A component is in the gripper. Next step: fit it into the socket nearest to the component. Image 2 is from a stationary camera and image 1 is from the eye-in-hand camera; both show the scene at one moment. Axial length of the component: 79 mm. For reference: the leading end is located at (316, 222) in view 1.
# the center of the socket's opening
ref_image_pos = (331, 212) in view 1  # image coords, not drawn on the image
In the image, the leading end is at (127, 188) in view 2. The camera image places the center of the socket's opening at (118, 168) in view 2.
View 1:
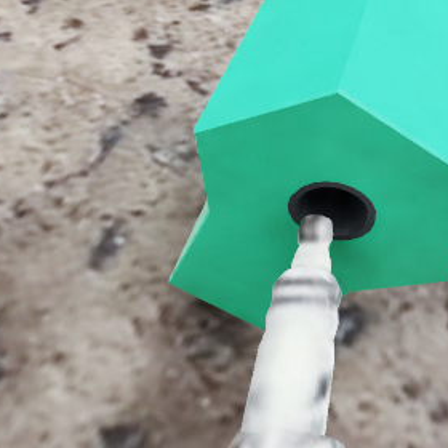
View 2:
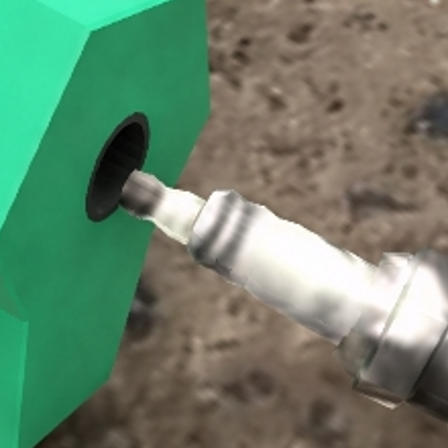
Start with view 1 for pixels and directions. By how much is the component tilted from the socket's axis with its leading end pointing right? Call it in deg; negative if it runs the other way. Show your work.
Leading end at (316, 222)
30 mm back along its center line: (288, 403)
If it were straight, that would be at (265, 389)
The difference has a component of 26.1 px right
At about 7.18 px/mm, that's 26.1 / 7.18 = 3.6 mm
Its back end leans asin(3.6 / 30) = 7° that way, so its leading end points left
Answer: -7
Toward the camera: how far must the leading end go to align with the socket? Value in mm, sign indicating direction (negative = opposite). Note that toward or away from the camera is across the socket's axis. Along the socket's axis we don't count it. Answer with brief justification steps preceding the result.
View 1: leading end at (316, 222), socket at (331, 212)
View 2: leading end at (127, 188), socket at (118, 168)
Let g be the gap along the axis, d the offset away from view 1's camera, and s the offset to the right in view 1
s ≈ -1.9 mm
In view 1 it looks 2.4 mm out along the axis: 0.78 g + 0.62 d + 0.01 s = 2.4
In view 2 it looks 1.8 mm across the axis (down is positive): 0.58 d - 0.81 s = 1.8
Solving: g = 2.7 mm, d = 0.5 mm
Answer: 0.5
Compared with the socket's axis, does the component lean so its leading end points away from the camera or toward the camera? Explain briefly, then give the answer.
If it were straight, the component would be seen about 53° from end-on
It's seen about 60° from end-on
Its back end leans 60 - 53 = 7° away from the camera, so its leading end points toward the camera
Answer: Toward
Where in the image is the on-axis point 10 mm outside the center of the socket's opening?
(317, 259)
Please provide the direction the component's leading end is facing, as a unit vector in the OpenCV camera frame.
[0.12, -0.83, 0.55]
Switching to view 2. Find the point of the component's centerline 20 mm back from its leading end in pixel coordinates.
(261, 255)
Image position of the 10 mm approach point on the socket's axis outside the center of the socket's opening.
(181, 202)
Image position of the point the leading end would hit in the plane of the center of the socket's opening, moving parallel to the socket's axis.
(110, 179)
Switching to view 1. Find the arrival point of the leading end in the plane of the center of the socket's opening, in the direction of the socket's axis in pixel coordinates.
(320, 210)
